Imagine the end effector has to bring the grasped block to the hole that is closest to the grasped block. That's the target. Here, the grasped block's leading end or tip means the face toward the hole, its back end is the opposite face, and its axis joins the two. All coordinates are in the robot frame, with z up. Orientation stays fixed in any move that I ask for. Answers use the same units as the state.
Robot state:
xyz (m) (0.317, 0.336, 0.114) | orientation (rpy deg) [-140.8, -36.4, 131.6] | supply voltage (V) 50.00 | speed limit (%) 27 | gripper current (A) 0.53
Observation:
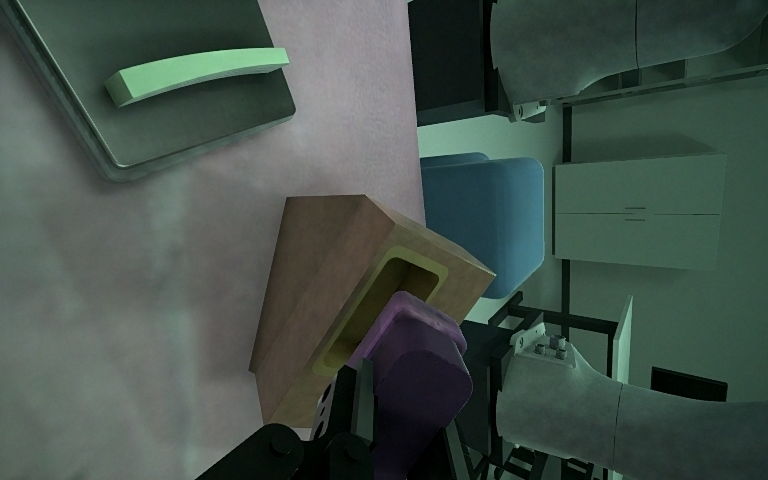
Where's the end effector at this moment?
(0.317, 0.336, 0.114)
